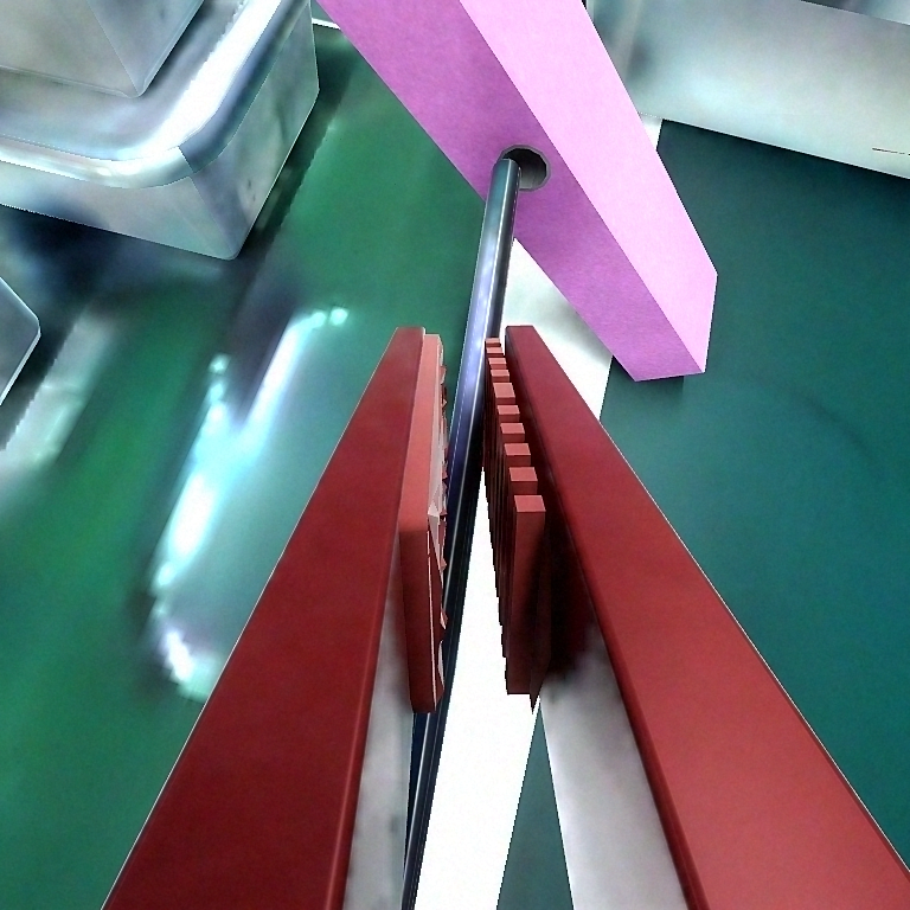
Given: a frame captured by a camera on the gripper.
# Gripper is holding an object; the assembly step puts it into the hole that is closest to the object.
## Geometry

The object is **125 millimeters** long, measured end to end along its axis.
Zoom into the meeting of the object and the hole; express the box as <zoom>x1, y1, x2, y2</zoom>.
<zoom>390, 100, 590, 300</zoom>
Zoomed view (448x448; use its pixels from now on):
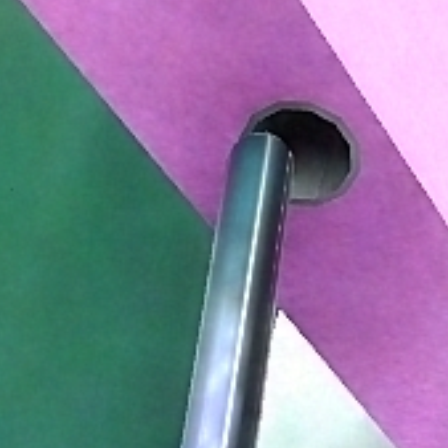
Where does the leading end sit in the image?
(262,152)
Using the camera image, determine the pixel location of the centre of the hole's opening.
(298,156)
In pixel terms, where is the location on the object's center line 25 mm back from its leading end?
(226,398)
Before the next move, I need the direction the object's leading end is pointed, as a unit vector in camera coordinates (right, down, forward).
[0.14, -0.93, 0.33]
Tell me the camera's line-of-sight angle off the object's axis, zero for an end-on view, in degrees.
42 degrees
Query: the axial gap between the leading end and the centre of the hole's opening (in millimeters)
2.2 mm
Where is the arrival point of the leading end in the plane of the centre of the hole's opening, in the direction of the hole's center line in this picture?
(268,133)
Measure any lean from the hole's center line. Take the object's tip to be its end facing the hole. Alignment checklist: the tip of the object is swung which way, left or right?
left
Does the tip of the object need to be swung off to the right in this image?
Yes.
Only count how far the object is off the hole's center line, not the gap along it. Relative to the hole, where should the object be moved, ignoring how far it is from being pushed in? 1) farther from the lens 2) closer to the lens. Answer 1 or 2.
1
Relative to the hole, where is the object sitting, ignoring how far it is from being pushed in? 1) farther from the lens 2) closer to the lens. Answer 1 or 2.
2
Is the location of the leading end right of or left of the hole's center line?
left
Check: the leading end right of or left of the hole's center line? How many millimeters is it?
left, 3.1 mm
